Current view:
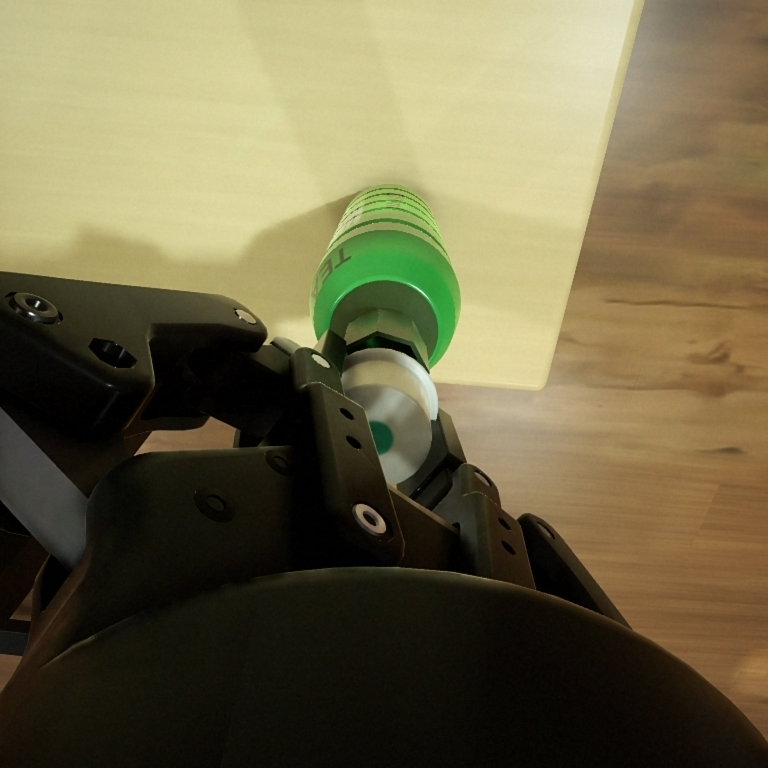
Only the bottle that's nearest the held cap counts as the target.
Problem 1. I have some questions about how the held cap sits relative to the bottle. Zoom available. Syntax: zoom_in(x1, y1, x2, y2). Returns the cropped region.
zoom_in(240, 330, 480, 570)
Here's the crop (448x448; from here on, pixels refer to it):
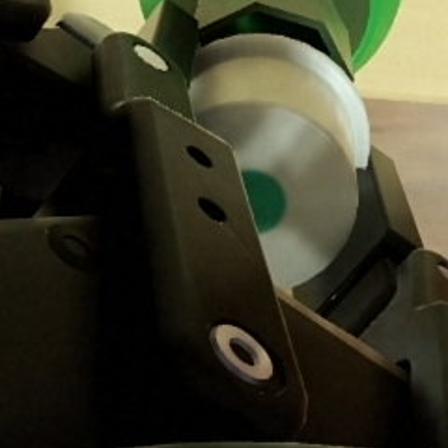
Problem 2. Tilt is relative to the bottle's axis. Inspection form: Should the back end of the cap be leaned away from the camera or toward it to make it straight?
The back end should be leaned 7° away from the camera.
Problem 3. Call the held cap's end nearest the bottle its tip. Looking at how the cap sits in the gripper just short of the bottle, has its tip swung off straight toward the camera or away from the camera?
Its tip has swung 7° away from the camera.
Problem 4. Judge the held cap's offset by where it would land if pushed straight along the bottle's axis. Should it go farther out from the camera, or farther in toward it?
Farther in toward the camera, 7 mm.
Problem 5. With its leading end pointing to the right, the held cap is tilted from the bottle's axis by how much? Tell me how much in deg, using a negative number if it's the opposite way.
1
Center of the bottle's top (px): [263, 86]
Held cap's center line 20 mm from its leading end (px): [251, 192]
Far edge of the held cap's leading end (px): [251, 239]
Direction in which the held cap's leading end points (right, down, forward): [0.04, -0.34, 0.94]
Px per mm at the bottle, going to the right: 6.1
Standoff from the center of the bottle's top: 5 mm
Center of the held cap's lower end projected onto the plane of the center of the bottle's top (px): [259, 124]
